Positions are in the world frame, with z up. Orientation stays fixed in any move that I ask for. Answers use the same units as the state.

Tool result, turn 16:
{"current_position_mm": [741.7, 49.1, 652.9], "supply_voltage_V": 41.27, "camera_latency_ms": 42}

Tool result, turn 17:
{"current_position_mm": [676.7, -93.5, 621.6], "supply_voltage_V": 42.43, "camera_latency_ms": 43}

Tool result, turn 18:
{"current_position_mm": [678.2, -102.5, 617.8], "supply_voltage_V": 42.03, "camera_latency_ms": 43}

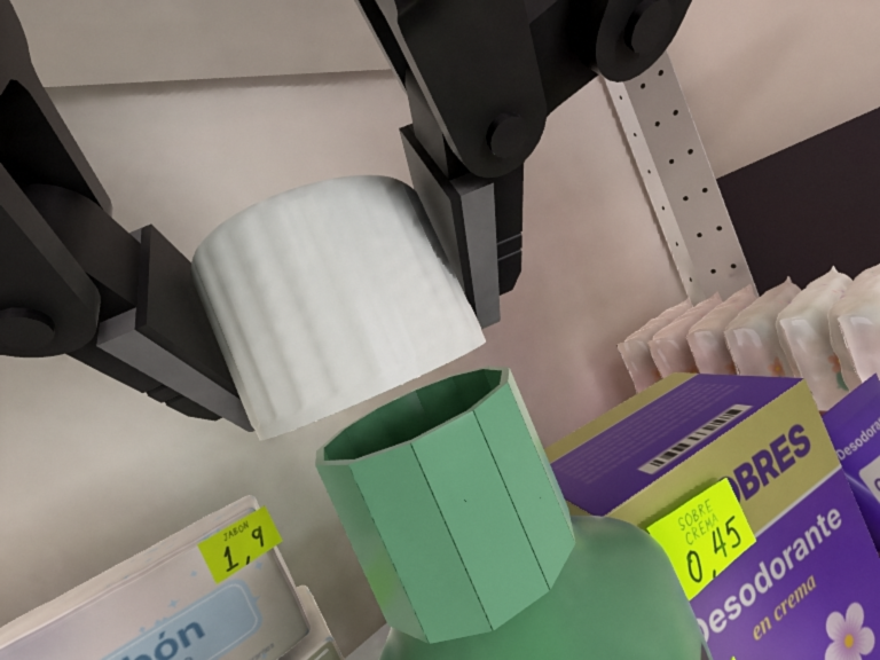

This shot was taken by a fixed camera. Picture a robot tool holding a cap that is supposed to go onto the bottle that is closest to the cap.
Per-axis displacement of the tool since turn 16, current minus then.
[-63.5, -151.6, -35.1]
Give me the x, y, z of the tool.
[678.2, -102.5, 617.8]
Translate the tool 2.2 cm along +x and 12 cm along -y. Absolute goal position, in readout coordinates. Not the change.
[700.2, -222.5, 617.8]
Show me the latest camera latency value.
43 ms
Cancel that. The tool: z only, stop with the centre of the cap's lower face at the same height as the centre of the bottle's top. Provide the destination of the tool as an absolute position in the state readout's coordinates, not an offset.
[678.2, -102.5, 612.3]
